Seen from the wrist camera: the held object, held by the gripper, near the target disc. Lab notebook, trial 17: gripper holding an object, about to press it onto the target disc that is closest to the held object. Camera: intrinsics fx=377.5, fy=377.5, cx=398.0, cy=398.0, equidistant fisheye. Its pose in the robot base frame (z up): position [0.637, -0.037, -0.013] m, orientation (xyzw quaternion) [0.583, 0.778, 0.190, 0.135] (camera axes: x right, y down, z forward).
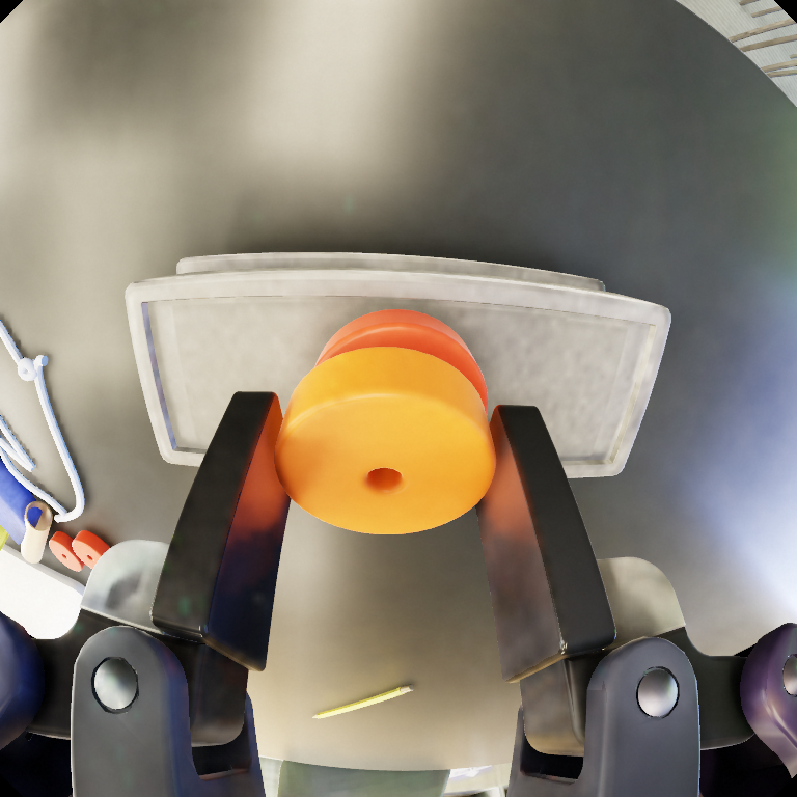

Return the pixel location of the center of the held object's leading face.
(385, 428)
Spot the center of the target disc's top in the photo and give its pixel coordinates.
(396, 416)
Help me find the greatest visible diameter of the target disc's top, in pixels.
186 px
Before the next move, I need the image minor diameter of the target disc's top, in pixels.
162 px
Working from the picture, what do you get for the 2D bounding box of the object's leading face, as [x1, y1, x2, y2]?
[287, 343, 484, 487]
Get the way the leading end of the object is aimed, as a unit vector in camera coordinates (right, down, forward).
[-0.01, -0.64, 0.77]
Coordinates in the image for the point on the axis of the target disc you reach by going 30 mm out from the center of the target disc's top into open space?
(398, 544)
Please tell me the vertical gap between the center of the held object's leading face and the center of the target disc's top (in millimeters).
3.9 mm
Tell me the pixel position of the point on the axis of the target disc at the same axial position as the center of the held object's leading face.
(396, 427)
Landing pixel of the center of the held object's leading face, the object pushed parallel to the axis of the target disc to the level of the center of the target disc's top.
(386, 417)
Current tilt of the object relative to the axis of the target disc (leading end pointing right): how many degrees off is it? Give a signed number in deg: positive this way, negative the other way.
0
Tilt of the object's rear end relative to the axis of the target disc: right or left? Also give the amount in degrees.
0°
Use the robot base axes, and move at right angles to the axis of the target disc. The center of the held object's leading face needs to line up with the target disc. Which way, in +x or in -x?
-x
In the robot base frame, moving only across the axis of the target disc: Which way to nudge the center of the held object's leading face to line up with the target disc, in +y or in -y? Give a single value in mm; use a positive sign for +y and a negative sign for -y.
+1.8
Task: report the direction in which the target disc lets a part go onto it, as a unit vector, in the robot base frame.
[0.00, 0.00, -1.00]
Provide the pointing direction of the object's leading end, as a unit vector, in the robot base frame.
[-0.22, -0.06, -0.97]
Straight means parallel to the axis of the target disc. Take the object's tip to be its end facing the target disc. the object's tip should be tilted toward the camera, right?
no
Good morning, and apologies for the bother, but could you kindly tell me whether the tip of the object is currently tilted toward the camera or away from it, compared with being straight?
Toward
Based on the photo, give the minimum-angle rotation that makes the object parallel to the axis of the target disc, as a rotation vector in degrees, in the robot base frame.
[3, -13, 0]
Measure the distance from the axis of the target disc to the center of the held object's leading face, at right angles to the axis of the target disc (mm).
1.9 mm
